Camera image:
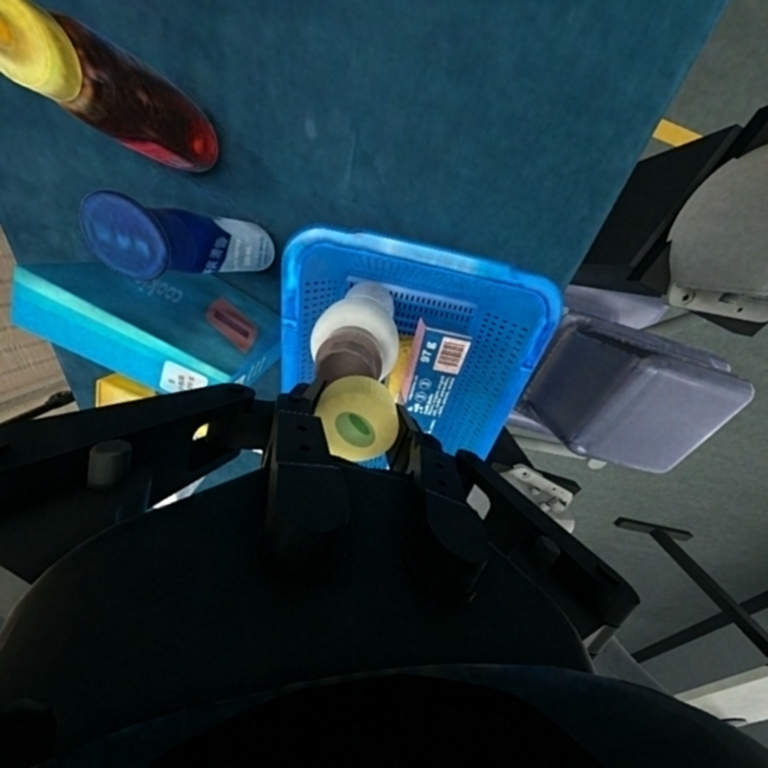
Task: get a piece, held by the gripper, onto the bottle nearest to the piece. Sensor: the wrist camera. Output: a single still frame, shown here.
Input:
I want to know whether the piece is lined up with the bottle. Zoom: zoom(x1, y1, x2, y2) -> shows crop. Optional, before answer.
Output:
zoom(280, 270, 450, 440)
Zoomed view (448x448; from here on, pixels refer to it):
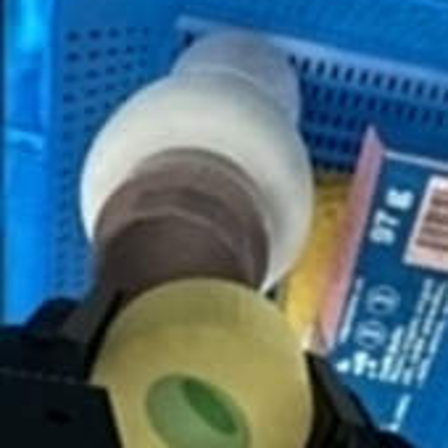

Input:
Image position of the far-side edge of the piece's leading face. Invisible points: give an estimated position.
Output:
(183,443)

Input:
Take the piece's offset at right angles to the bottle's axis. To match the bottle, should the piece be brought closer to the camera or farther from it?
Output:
Closer

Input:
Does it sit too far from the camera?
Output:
Yes.

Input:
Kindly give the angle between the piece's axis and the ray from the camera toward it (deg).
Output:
33.2°

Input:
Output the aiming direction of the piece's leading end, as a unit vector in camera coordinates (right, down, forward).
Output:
[-0.04, -0.46, 0.89]

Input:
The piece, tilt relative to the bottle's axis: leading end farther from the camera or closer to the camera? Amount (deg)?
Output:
Farther, 1.4°

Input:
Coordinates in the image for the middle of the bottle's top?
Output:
(171,283)

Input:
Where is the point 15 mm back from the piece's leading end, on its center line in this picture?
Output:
(200,412)

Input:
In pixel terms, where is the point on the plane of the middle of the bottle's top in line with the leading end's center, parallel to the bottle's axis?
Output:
(212,328)

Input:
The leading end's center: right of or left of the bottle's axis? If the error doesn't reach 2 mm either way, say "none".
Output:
Right

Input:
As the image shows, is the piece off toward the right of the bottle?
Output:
Yes

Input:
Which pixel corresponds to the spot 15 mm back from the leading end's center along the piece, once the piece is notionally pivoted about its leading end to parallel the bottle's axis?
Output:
(196,413)

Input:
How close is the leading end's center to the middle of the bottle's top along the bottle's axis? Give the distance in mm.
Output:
15 mm

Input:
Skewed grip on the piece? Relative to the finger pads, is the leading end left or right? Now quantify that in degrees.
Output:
Left, 0.1°

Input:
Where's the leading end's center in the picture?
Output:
(204,366)
